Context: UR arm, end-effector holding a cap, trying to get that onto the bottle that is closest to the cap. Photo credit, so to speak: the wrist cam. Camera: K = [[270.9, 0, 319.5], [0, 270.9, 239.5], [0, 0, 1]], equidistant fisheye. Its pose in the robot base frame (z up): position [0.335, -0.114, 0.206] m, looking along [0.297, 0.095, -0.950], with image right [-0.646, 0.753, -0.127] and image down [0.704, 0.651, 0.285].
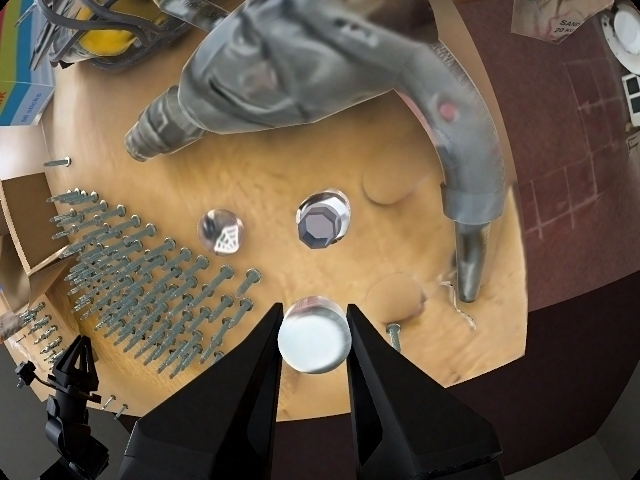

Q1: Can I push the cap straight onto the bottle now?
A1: No. Tilt the cap's tail end 20 deg farther from the camera, pivoting on its leading end. Shift the cap 14.4 mm left and 25.8 mm closer to the camera. Then push it straight on.

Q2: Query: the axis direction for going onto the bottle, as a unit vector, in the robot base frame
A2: [0.00, 0.00, -1.00]

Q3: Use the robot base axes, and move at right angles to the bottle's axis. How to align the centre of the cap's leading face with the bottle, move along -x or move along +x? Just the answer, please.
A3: -x

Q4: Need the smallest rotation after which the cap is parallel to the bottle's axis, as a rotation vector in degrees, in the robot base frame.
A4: [-6, 19, 0]

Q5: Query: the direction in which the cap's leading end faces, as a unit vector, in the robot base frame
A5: [0.32, 0.11, -0.94]

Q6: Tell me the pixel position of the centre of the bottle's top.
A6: [316, 230]

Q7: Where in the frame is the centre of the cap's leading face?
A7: [315, 327]

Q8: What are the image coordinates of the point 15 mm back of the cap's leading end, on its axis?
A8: [314, 338]

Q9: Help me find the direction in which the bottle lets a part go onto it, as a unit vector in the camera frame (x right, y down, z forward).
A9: [0.13, -0.29, 0.95]

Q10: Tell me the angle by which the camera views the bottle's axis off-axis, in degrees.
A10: 17

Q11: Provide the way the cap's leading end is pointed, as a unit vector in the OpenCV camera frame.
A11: [0.00, 0.03, 1.00]

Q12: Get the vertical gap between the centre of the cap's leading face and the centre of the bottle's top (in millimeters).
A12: 46.5

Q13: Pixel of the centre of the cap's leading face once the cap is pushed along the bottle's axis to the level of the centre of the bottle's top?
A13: [326, 280]

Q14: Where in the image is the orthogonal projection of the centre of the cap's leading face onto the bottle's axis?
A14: [299, 262]

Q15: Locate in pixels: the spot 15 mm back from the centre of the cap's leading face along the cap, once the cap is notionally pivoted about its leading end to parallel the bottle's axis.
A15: [309, 349]
